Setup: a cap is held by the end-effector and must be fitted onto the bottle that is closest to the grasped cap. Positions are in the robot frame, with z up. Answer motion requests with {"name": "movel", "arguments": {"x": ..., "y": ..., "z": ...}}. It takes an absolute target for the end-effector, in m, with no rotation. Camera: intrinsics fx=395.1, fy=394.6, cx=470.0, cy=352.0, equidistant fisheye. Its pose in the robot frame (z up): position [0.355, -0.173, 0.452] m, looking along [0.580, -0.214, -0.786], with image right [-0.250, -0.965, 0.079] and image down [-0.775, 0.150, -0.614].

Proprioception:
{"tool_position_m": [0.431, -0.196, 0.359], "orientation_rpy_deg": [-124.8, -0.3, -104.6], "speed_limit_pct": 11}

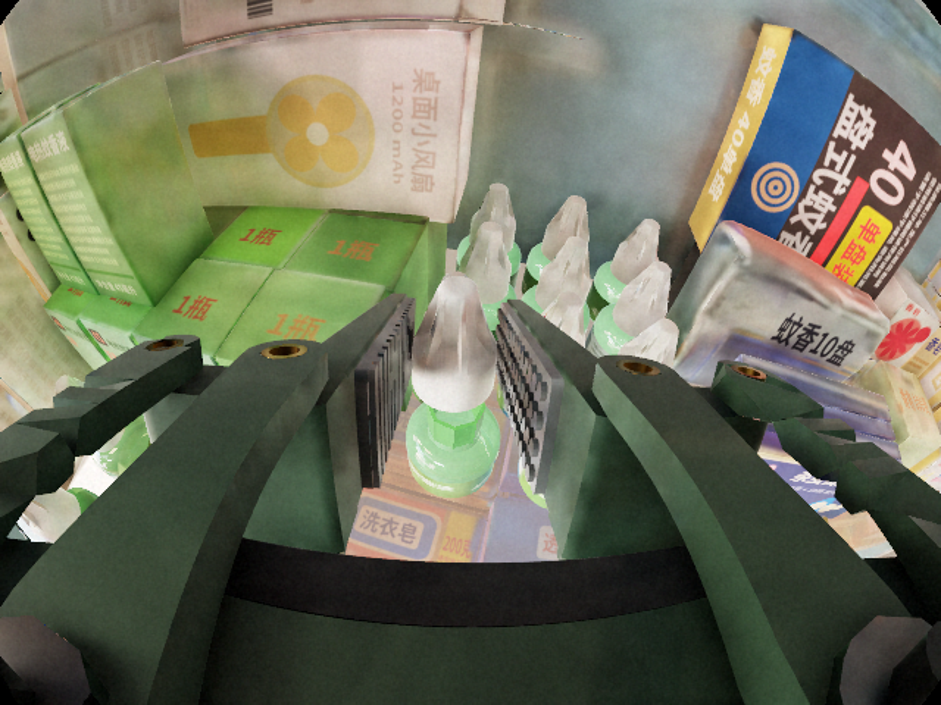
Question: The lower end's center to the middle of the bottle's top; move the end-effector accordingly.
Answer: {"name": "movel", "arguments": {"x": 0.430, "y": -0.198, "z": 0.343}}
